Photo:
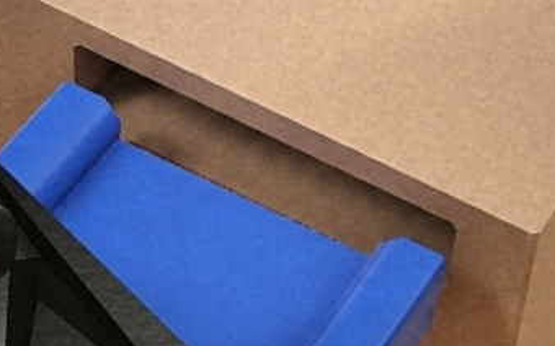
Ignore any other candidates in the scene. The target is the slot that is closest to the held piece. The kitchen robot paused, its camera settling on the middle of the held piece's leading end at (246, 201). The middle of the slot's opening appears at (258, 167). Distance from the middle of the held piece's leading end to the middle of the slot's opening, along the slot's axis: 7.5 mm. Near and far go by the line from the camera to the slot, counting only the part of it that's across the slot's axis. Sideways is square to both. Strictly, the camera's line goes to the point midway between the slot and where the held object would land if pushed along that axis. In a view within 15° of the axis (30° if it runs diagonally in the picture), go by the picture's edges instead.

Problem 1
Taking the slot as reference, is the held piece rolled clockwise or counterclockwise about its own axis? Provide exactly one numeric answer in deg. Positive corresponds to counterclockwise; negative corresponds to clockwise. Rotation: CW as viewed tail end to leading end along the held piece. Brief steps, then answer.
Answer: Across its leading end, its midline runs from (61, 114) to (441, 292)
Matched to the slot, that would run from (61, 114) to (441, 292)
So it's rolled about 0°
Final answer: 0
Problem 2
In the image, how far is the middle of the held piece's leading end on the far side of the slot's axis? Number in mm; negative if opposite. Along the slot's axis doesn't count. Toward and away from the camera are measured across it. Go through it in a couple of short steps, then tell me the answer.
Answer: Leading end at (246, 201), slot at (258, 167)
Gap along the axis ≈ 7.5 mm
Pushed straight in, it lands at (273, 166)
Its miss has a component of 9.0 px closer to the camera
Scale that way ≈ 3.85 px/mm
Offset = 9.0 / 3.85 = 2.3 mm
Final answer: -2.3
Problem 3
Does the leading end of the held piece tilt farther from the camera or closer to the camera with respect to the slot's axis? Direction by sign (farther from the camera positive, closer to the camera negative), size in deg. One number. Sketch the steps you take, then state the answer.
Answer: Leading end at (246, 201)
20 mm back along its center line: (176, 289)
If it were straight, that would be at (173, 298)
The difference has a component of 8.2 px closer to the camera
At about 3.66 px/mm, that's 8.2 / 3.66 = 2.2 mm
Its tail end leans asin(2.2 / 20) = 6° that way, so its leading end points farther from the camera
Final answer: 6
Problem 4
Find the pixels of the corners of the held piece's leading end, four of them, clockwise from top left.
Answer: (63, 77), (449, 256), (433, 327), (59, 150)
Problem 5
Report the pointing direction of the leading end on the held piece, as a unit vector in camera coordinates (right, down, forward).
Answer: [0.47, -0.60, 0.65]
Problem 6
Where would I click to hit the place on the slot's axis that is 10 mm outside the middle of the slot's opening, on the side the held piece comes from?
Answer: (223, 213)
